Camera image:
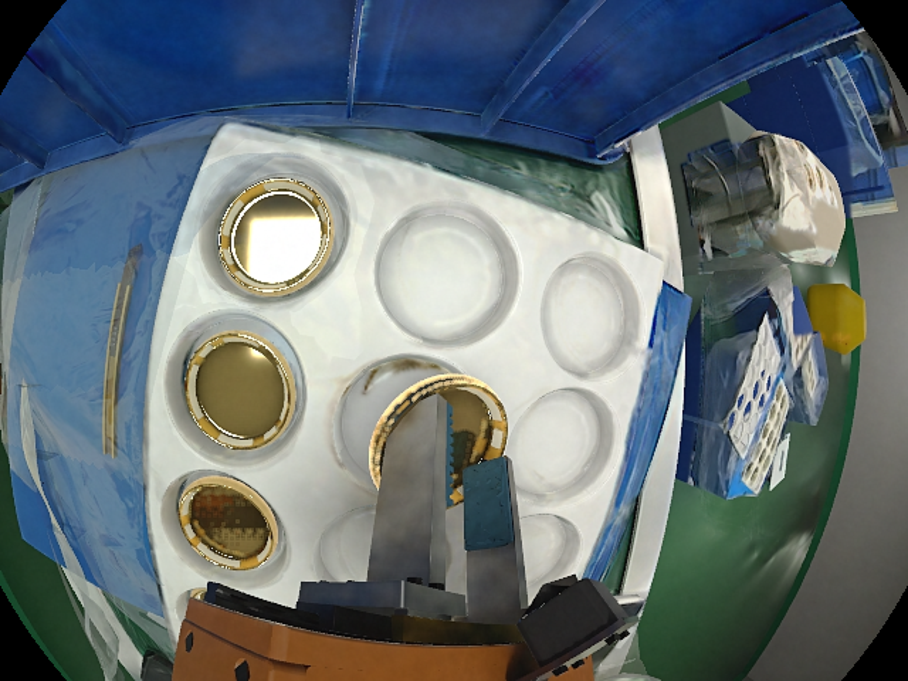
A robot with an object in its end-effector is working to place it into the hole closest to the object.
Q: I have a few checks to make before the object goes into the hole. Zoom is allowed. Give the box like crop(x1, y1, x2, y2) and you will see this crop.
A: crop(220, 270, 550, 600)
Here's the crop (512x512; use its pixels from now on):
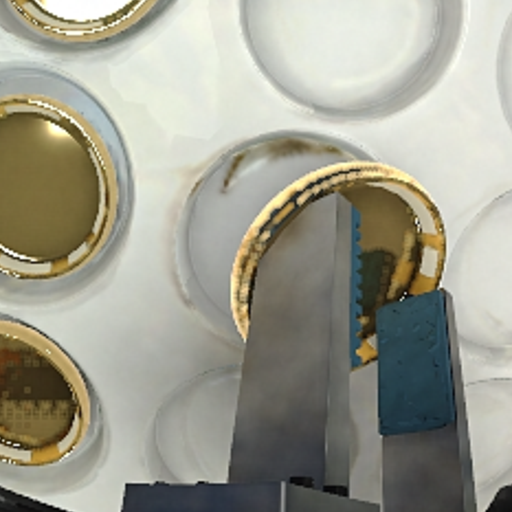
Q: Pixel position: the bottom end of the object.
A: (336, 267)
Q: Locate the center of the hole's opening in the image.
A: (298, 249)
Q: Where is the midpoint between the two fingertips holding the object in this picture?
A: (366, 267)
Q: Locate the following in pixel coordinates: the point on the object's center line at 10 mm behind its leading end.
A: (354, 283)
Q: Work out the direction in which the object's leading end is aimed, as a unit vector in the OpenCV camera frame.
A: [-0.52, -0.22, 0.82]
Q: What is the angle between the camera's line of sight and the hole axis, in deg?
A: 19 deg
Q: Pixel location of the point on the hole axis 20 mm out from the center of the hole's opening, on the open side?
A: (308, 267)
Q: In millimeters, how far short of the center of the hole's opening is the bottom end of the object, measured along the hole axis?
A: 34.3 mm
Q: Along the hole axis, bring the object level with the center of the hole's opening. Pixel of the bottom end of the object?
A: (313, 237)
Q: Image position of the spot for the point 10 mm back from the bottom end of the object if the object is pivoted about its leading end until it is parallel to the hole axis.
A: (345, 279)
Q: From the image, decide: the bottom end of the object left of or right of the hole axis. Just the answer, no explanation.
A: Right
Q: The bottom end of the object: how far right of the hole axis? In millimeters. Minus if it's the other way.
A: 5.6
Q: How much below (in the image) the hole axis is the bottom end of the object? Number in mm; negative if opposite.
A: -4.1
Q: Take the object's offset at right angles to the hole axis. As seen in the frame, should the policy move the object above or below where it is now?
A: Below
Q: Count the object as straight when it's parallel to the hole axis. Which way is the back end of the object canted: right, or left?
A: It's canted right.
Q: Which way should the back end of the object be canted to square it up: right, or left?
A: It should be canted left.
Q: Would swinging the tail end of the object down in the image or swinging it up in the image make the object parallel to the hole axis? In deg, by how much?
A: Up, 11 deg
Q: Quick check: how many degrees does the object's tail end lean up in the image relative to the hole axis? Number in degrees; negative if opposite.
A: -11
